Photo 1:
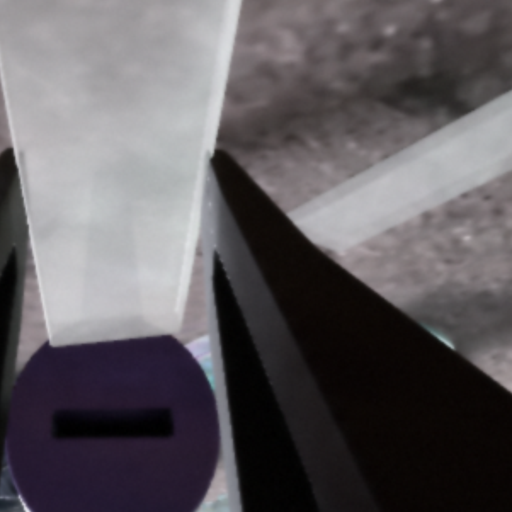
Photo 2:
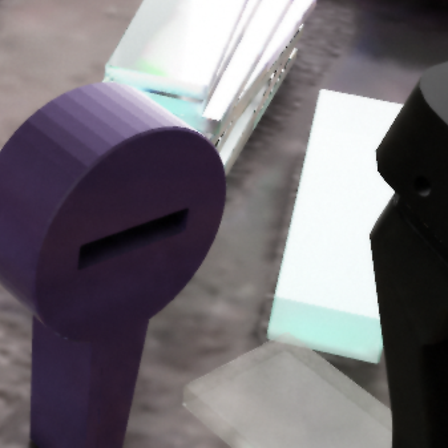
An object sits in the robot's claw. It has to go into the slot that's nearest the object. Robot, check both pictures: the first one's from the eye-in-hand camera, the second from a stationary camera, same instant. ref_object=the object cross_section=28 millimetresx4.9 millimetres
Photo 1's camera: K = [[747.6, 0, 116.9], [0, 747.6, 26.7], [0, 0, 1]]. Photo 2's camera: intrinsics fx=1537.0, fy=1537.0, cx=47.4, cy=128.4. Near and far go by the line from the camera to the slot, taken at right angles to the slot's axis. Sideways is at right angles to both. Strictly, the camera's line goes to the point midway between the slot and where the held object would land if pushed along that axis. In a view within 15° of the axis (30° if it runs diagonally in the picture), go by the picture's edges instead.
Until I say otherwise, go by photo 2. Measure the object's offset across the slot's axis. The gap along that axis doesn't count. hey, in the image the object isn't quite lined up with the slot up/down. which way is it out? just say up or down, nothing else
down
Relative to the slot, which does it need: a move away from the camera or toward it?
toward
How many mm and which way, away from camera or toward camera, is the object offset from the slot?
6.6 mm away from the camera.
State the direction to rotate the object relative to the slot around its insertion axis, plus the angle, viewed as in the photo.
clockwise, 5°
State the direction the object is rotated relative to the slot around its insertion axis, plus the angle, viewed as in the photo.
counterclockwise, 5°
